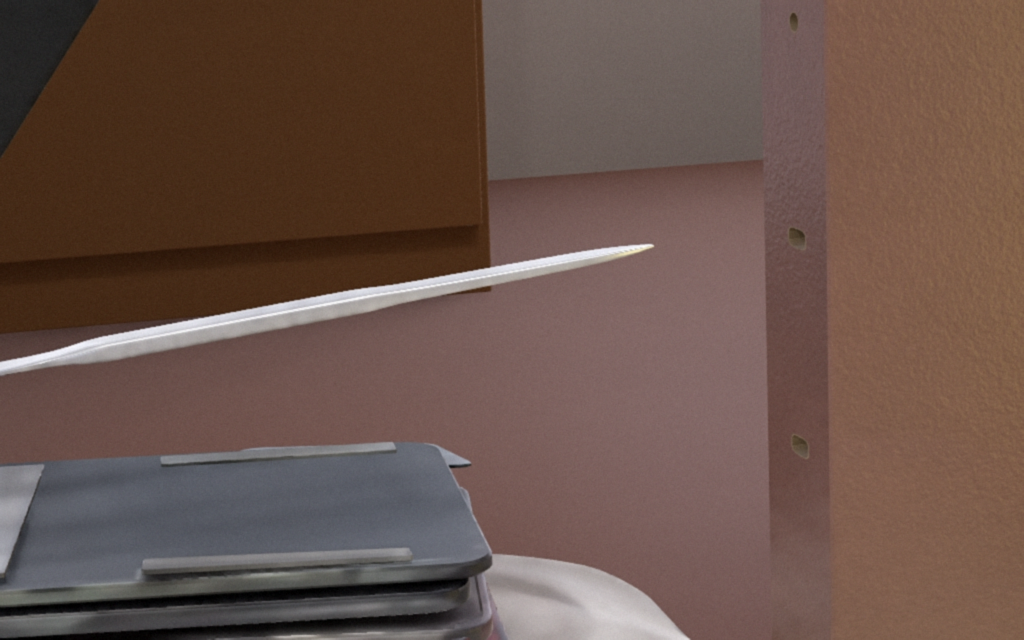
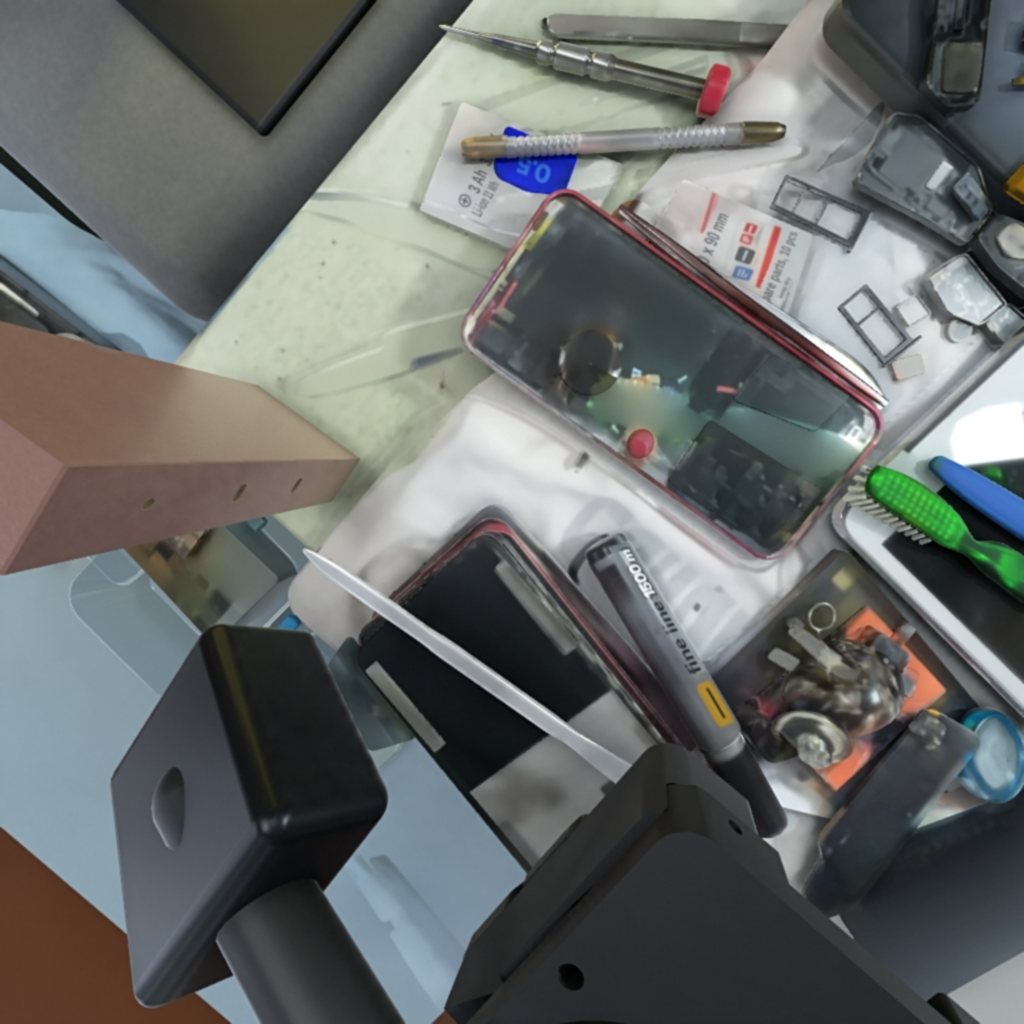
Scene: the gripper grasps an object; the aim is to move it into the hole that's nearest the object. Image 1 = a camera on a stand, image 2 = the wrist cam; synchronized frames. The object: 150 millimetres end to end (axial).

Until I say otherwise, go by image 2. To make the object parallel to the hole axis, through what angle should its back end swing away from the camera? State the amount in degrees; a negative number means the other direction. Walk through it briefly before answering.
If it were straight, the object would be seen about 76° from end-on
It's seen about 81° from end-on
Its back end leans 81 - 76 = 5° away from the camera, so its leading end points toward the camera
=> -5
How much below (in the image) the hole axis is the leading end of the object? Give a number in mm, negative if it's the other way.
2.8
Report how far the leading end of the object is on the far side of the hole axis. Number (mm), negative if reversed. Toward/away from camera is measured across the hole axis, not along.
0.0
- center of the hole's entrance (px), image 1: x=797, y=238
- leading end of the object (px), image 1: x=653, y=245
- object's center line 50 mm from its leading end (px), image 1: x=376, y=298
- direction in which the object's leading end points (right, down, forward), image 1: [0.94, -0.18, 0.28]
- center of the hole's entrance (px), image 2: x=239, y=492
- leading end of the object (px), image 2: x=303, y=549
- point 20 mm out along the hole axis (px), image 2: x=292, y=530
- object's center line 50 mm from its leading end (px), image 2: x=435, y=642
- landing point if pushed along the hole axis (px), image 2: x=233, y=499
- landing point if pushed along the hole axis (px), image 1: x=790, y=230
